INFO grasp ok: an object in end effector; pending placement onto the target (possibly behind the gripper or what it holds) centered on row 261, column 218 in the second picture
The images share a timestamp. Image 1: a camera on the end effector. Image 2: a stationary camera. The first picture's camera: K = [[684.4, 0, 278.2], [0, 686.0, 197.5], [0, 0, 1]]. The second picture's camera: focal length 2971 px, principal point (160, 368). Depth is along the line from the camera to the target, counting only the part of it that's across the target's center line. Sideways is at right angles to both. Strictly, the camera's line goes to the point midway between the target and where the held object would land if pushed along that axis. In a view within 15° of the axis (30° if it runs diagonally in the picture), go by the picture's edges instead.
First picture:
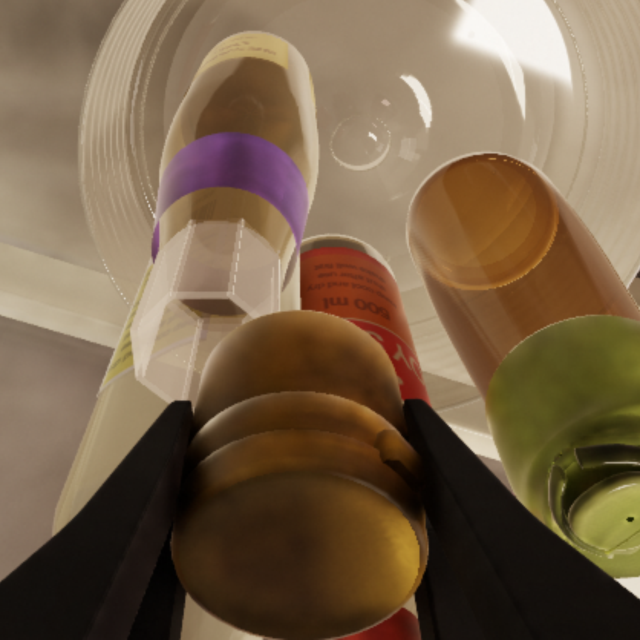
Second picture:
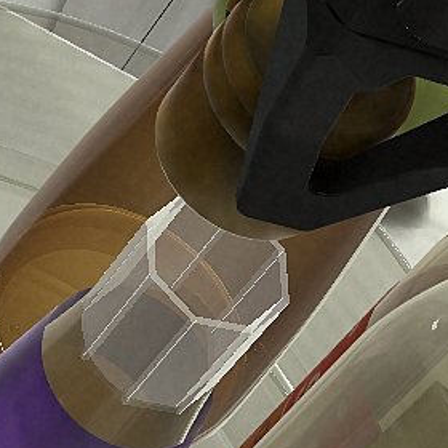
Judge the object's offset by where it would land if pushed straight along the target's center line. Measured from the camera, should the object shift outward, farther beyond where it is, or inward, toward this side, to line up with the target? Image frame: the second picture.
Inward
